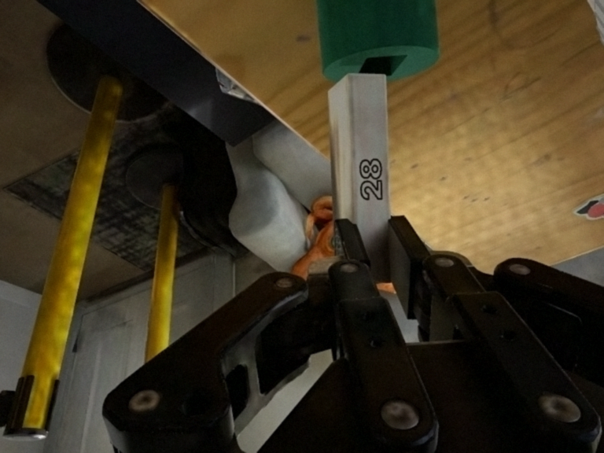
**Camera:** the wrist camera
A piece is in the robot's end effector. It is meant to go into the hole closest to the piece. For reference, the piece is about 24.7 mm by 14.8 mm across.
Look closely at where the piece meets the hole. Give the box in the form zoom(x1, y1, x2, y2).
zoom(230, 0, 510, 280)
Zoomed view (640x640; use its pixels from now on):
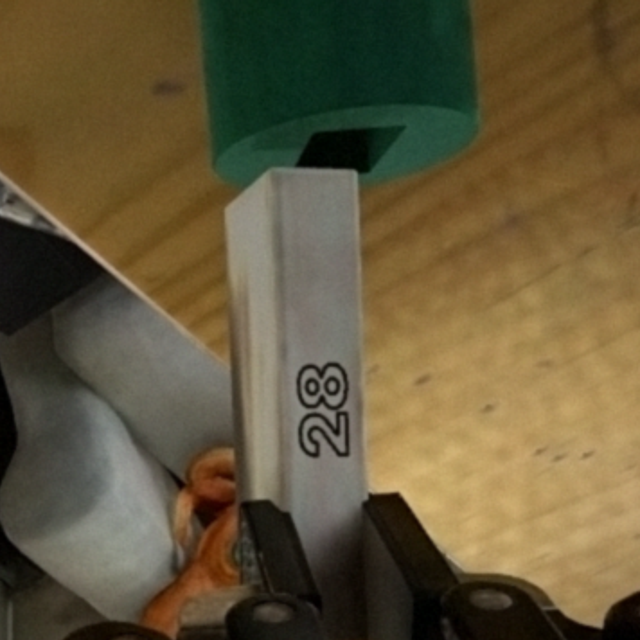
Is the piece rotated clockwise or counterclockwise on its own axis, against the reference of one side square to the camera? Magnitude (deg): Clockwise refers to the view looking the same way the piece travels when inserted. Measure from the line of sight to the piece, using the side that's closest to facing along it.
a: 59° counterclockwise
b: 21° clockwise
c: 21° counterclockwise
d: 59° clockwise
b
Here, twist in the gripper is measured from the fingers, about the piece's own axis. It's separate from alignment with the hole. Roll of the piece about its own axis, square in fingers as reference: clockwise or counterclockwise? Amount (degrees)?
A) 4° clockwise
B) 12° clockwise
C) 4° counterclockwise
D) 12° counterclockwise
B
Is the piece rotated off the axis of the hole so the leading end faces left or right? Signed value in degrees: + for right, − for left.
3
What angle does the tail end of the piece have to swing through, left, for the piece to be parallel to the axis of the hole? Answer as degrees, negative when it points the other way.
-3
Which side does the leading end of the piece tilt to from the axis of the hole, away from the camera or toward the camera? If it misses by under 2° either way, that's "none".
none
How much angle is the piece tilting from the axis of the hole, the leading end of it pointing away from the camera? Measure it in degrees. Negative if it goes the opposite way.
0
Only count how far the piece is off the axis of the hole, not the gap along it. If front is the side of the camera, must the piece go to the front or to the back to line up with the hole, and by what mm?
To the back, 13.8 mm.
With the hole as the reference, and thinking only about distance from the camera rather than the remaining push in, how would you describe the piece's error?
Closer to the camera than the target
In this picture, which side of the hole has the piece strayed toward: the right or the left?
It has strayed toward the left.
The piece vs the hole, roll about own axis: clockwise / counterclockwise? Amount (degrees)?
clockwise, 11°
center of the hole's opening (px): [343, 154]
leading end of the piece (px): [287, 188]
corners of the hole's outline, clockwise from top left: [313, 132], [407, 125], [369, 173], [287, 179]
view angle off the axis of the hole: 73°
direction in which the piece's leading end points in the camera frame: [-0.04, -1.00, -0.04]
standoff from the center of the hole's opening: 8.4 mm
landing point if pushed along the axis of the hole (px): [282, 137]
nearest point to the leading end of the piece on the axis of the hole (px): [347, 201]
